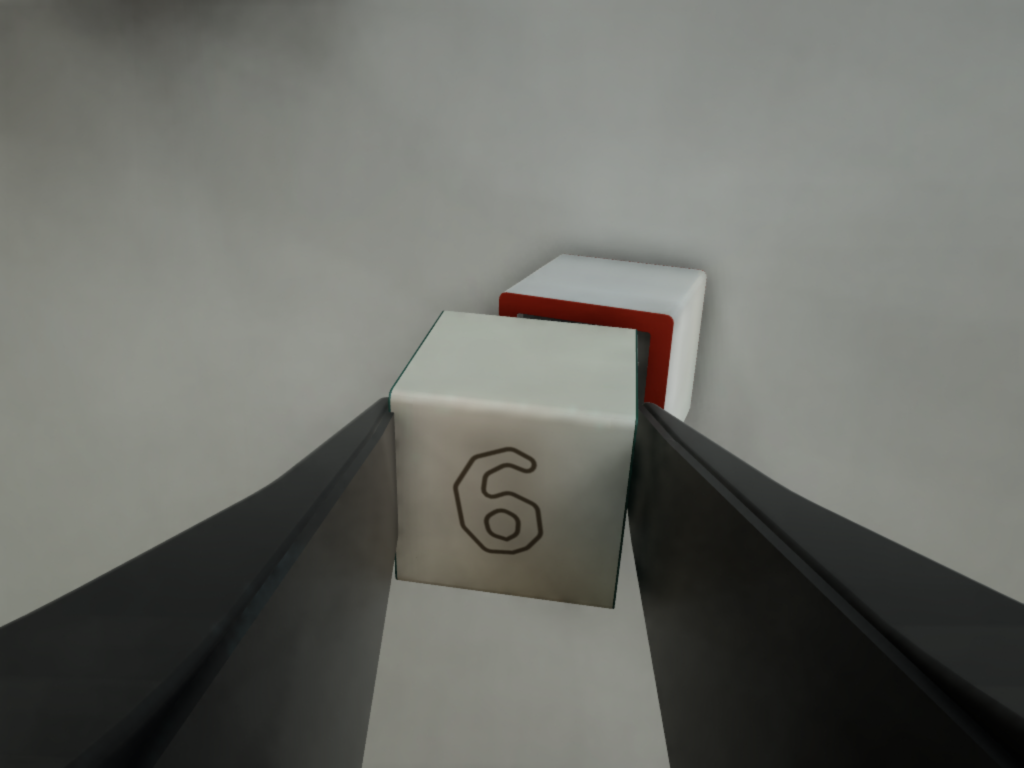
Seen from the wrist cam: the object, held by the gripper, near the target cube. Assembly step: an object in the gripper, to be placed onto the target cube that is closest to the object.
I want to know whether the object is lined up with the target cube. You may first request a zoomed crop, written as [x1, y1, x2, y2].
[310, 240, 740, 670]
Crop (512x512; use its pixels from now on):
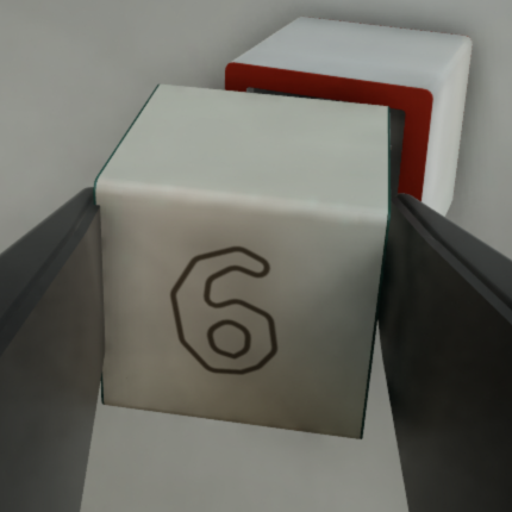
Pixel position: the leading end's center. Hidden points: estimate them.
(267, 193)
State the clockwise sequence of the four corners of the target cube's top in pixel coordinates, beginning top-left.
(223, 60), (434, 89), (412, 289), (220, 247)
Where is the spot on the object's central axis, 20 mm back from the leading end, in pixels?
(246, 270)
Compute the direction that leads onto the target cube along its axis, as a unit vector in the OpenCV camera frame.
[0.38, -0.35, 0.85]
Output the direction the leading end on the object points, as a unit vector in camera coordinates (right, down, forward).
[0.15, -0.43, 0.89]
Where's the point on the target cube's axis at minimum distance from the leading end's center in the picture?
(301, 195)
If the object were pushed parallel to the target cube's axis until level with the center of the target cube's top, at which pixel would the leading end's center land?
(286, 173)
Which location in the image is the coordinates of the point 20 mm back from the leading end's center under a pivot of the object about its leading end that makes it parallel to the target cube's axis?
(207, 256)
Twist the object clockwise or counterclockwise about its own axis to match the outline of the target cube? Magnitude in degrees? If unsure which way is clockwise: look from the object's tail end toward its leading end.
2° counterclockwise
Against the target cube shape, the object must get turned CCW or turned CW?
CCW
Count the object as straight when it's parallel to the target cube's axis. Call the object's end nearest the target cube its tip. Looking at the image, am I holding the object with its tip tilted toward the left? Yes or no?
Yes
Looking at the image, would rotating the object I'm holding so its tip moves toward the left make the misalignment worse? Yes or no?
Yes
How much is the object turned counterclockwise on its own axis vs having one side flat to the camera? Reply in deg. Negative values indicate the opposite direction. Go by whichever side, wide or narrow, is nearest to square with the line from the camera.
10
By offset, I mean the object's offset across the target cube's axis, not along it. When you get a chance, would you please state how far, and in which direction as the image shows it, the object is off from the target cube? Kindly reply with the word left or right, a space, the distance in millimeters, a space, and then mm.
left 4.8 mm
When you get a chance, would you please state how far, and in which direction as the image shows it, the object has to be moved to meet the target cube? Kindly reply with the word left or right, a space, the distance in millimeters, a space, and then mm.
right 4.8 mm
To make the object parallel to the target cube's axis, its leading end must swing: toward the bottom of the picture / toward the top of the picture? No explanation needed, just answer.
Down
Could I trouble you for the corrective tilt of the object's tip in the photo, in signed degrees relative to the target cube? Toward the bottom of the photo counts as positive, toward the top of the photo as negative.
+3°
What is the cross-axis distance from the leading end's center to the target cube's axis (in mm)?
4.8
